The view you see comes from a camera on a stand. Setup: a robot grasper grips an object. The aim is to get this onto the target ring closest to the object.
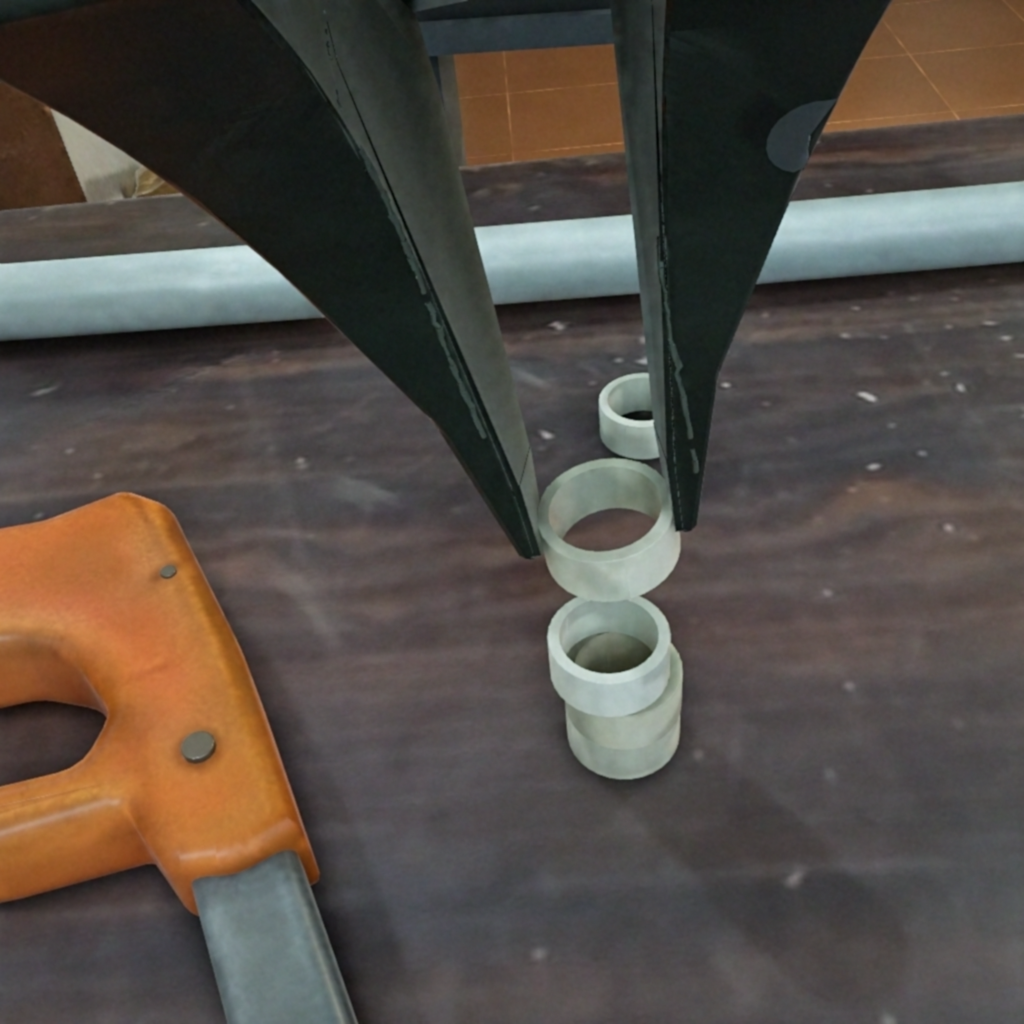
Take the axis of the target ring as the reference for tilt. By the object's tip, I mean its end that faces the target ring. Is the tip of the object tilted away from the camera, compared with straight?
Yes
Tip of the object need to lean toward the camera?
Yes
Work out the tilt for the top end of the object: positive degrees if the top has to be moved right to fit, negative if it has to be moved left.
+6°
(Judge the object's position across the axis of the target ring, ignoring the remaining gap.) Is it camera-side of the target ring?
Yes.
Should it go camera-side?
No.
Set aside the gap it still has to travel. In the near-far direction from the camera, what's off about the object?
It's too near the camera.
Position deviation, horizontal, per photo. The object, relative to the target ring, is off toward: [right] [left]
Right
